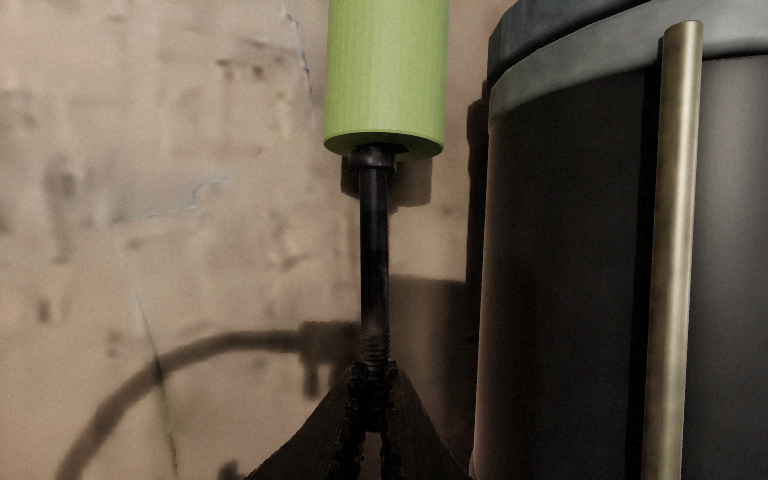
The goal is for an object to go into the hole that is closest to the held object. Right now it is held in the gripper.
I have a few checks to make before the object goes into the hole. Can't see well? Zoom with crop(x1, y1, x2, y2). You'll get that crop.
crop(260, 90, 480, 310)
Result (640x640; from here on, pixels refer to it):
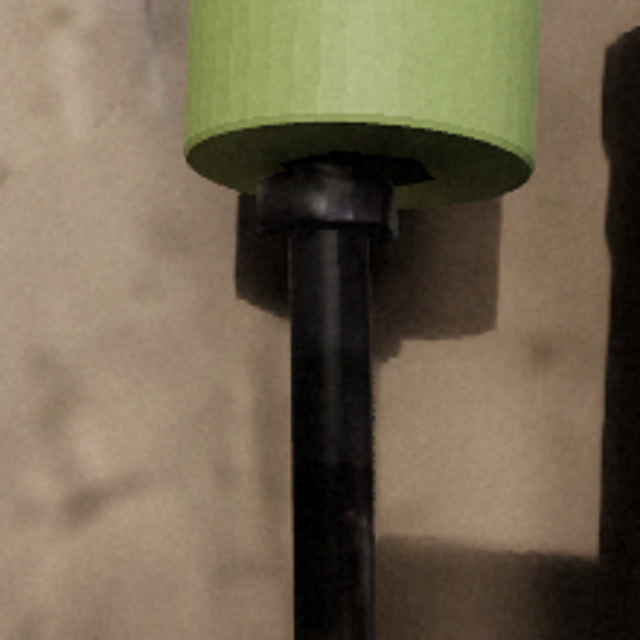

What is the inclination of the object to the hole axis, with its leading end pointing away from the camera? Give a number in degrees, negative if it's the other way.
3

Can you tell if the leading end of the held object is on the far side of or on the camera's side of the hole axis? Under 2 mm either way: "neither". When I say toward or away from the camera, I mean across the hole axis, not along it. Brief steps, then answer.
Leading end at [328, 180], hole at [358, 171]
Gap along the axis ≈ 1.0 mm
Pushed straight in, it lands at [328, 170]
Its miss has a component of 0.2 px towards the camera
Scale that way ≈ 2.68 px/mm
Offset = 0.2 / 2.68 = 0.1 mm
=> neither

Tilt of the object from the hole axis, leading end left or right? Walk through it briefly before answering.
Leading end at [328, 180]
30 mm back along its center line: [332, 507]
If it were straight, that would be at [314, 506]
The difference has a component of 18.5 px right
At about 10.98 px/mm, that's 18.5 / 10.98 = 1.7 mm
Its rear end leans asin(1.7 / 30) = 3° that way, so its leading end points left
=> Left

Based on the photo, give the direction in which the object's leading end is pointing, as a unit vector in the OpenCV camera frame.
[-0.02, -1.00, 0.06]

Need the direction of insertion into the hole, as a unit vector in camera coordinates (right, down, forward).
[0.04, -1.00, 0.01]
